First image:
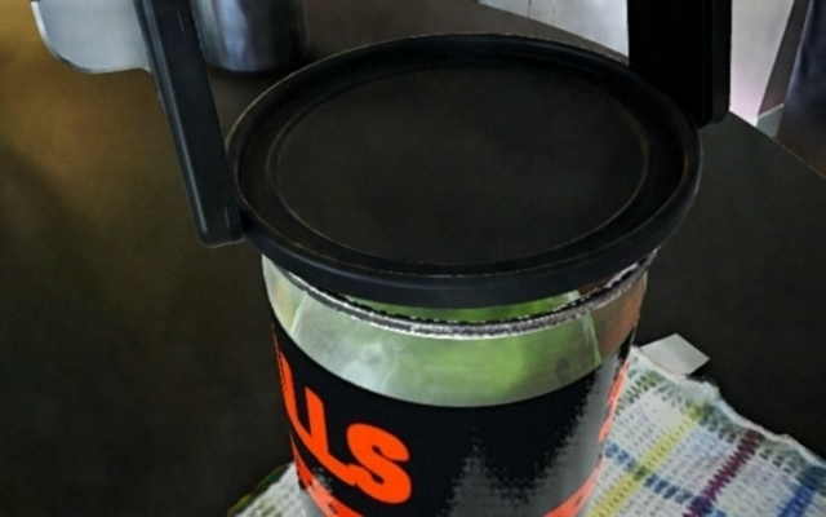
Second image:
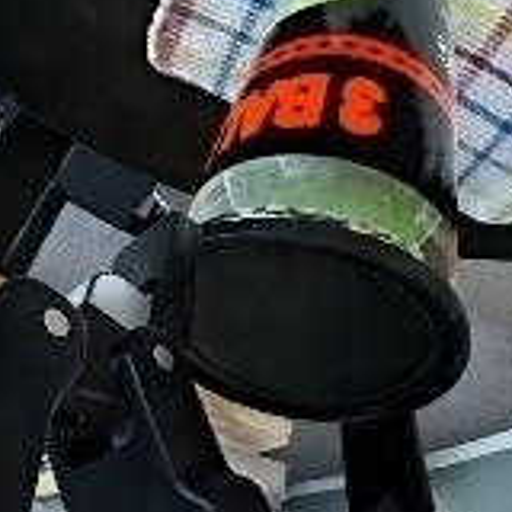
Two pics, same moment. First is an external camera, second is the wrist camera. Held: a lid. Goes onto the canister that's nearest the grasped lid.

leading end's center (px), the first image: x=457, y=156
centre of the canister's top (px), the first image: x=457, y=178
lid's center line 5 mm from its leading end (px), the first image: x=456, y=131
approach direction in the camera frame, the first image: [0.00, 0.75, 0.66]
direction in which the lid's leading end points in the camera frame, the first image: [0.06, 0.77, 0.63]
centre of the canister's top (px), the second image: x=306, y=315
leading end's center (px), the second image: x=302, y=332
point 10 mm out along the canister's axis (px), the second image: x=299, y=350
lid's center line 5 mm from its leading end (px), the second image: x=298, y=348
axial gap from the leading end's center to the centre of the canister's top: 5 mm
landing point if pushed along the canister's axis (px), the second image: x=305, y=315
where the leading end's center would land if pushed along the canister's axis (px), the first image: x=456, y=178
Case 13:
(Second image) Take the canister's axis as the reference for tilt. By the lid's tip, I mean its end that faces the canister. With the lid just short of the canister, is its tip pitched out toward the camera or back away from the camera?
Back away from the camera
